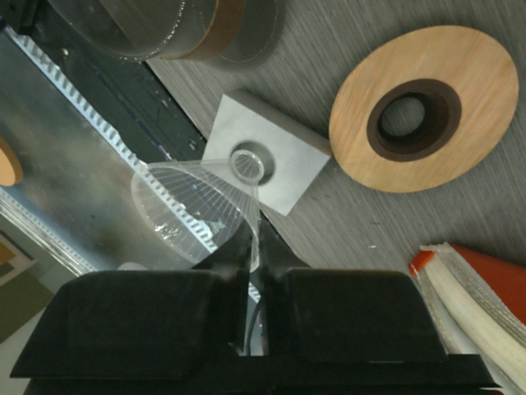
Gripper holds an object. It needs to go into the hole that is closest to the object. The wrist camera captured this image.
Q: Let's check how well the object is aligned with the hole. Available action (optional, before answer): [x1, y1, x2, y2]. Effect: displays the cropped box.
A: [170, 120, 310, 260]
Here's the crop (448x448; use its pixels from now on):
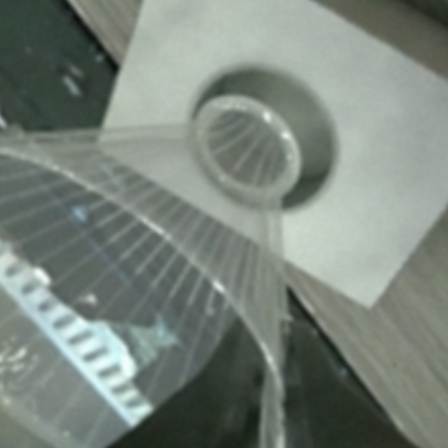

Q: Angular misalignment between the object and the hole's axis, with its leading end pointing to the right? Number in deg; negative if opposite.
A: 6

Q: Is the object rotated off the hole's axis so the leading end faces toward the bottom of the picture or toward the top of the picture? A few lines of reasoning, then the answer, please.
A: Leading end at (247, 148)
50 mm back along its center line: (155, 256)
If it were straight, that would be at (171, 232)
The difference has a component of 29.3 px toward the bottom of the picture
At about 3.75 px/mm, that's 29.3 / 3.75 = 7.8 mm
Its back end leans asin(7.8 / 50) = 9° that way, so its leading end points toward the top of the picture
Answer: Up

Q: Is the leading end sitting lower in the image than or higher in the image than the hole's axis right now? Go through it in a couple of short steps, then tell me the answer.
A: Leading end at (247, 148), hole at (260, 143)
Gap along the axis ≈ 11.8 mm
Pushed straight in, it lands at (261, 132)
Its miss has a component of 10.9 px toward the top of the picture
Scale that way ≈ 3.13 px/mm
Offset = 10.9 / 3.13 = 3.5 mm
Answer: Higher
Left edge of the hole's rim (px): (190, 135)
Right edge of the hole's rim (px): (333, 152)
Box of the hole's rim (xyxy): [190, 69, 333, 211]
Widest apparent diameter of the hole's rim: 152 px
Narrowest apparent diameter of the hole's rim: 131 px
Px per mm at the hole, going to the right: 3.2
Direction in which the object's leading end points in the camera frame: [0.39, -0.61, 0.69]
